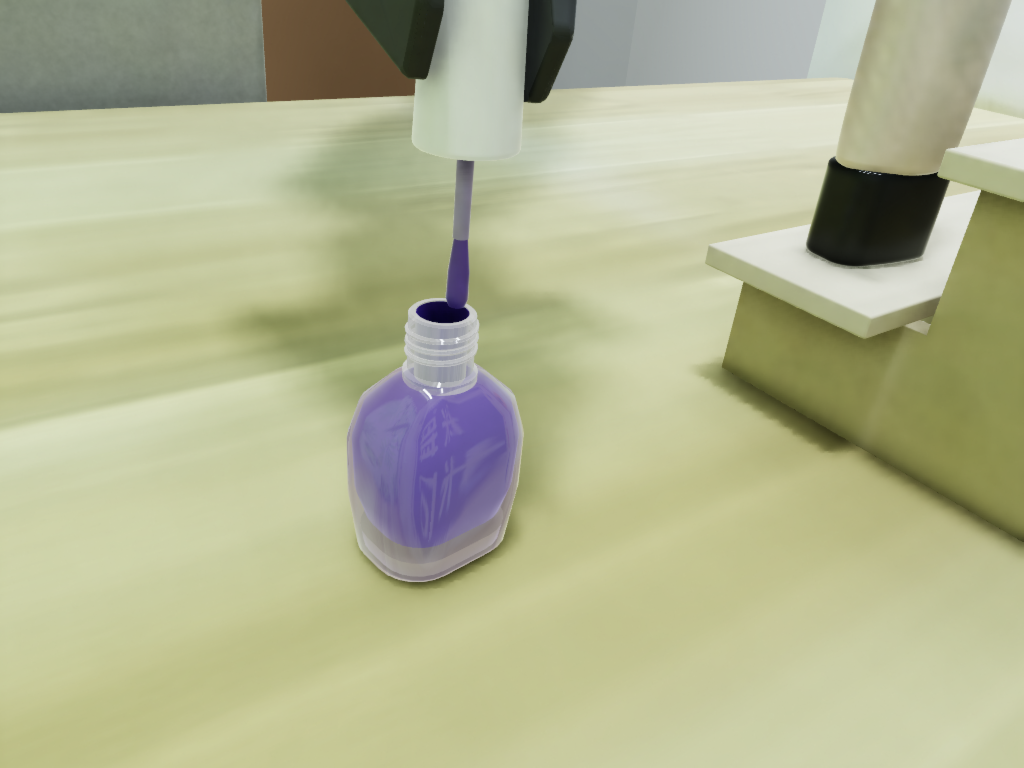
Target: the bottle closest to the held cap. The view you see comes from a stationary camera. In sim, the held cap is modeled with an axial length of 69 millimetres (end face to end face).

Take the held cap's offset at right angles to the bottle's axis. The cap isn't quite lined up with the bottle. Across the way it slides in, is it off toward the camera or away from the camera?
away

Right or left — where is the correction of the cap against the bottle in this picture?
Left

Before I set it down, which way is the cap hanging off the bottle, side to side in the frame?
Right
